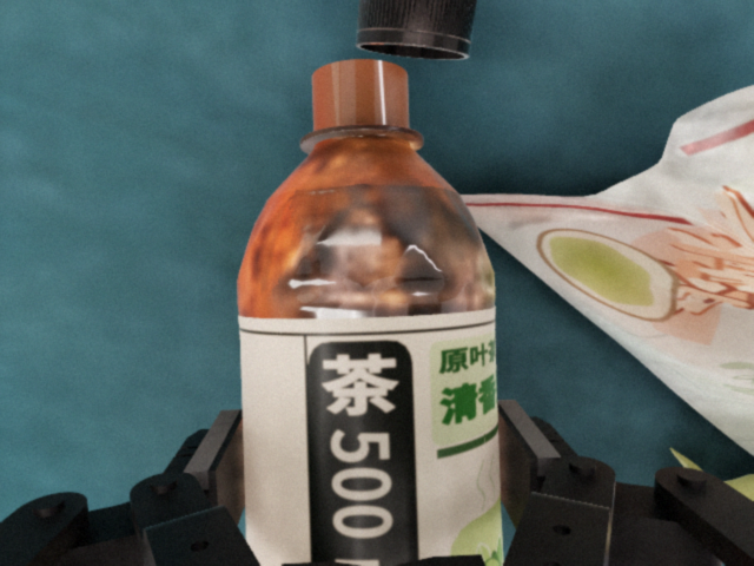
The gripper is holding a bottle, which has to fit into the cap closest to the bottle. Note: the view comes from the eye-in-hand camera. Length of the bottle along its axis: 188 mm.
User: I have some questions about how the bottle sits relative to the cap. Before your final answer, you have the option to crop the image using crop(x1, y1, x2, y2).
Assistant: crop(170, 0, 620, 450)
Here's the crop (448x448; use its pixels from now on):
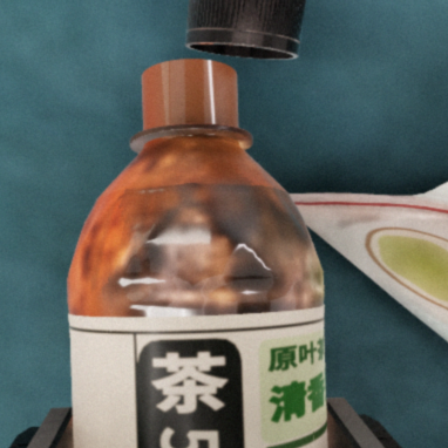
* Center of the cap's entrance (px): [241, 51]
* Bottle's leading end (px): [189, 77]
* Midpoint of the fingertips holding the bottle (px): [199, 436]
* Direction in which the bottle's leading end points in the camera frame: [-0.03, -1.00, -0.01]
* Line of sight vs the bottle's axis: 70°
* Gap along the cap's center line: 0.78 cm
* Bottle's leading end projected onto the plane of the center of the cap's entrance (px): [192, 45]
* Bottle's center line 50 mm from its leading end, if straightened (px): [174, 260]

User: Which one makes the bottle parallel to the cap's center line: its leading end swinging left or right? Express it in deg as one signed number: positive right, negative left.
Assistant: 7

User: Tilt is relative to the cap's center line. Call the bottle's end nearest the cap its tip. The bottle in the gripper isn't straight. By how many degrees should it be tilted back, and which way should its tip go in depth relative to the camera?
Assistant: 17°, tip toward the camera

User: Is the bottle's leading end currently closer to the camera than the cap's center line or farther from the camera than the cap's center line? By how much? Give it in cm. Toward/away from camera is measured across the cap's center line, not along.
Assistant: Hard to tell from this view: probably between 0.70 cm closer and 0.50 cm farther. A closer look or another angle would help.
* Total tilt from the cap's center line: 18°
